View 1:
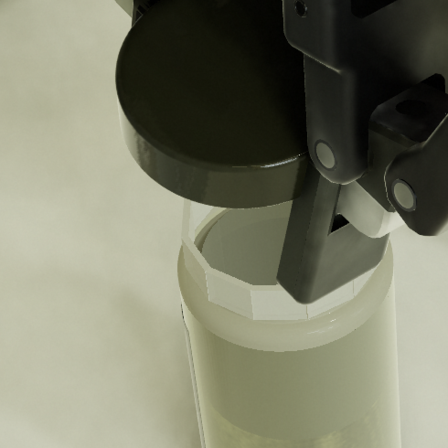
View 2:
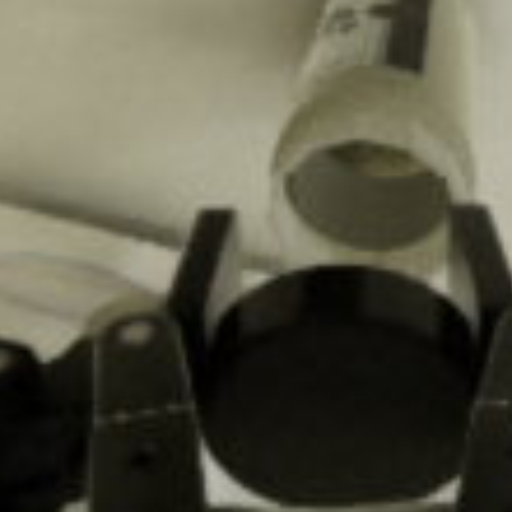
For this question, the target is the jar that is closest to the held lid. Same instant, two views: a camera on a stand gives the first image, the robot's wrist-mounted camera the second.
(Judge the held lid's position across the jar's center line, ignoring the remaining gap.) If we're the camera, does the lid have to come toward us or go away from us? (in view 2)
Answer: toward us
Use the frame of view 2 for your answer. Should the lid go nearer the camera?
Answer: Yes
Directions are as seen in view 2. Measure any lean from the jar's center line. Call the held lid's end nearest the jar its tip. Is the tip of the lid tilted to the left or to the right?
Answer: The tip is tilted to the left.
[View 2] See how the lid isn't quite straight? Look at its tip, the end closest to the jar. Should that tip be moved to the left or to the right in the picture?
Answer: Right
